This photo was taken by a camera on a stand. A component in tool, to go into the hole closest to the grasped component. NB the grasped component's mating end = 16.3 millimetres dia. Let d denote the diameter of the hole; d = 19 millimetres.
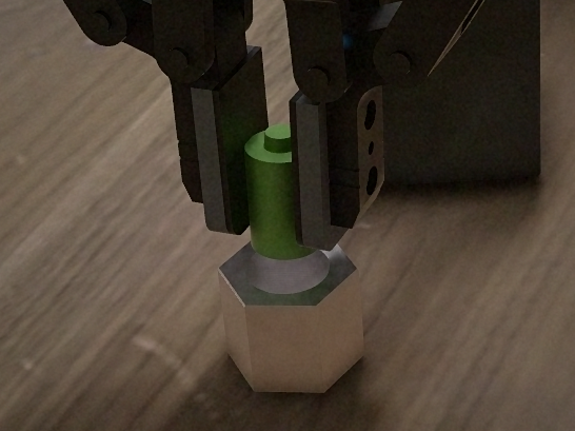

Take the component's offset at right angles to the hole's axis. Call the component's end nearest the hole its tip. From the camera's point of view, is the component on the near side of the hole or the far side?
The far side.
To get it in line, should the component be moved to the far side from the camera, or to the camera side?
To the camera side, 5 mm.
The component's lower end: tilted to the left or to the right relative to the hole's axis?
left
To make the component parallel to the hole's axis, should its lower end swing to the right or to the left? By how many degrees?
right, 2°
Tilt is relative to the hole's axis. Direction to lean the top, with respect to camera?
Toward the camera.
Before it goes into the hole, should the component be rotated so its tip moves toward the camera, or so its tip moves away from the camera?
It should be rotated so its tip moves away from the camera.
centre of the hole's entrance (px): [287, 268]
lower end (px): [287, 241]
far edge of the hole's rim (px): [285, 243]
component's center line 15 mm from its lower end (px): [283, 183]
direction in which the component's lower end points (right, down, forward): [0.07, 0.85, 0.52]
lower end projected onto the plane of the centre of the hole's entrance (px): [288, 255]
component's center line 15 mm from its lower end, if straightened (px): [281, 187]
